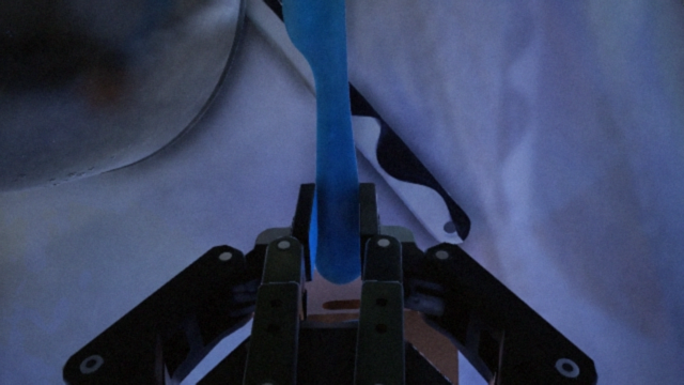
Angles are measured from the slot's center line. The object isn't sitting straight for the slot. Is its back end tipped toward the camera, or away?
Toward

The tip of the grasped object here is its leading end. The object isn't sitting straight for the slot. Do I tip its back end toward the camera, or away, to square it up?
Away

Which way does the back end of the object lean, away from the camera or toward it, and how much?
Toward the camera, 4 degrees.

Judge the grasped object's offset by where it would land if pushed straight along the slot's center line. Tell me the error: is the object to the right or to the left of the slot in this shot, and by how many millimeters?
To the left, 3 millimeters
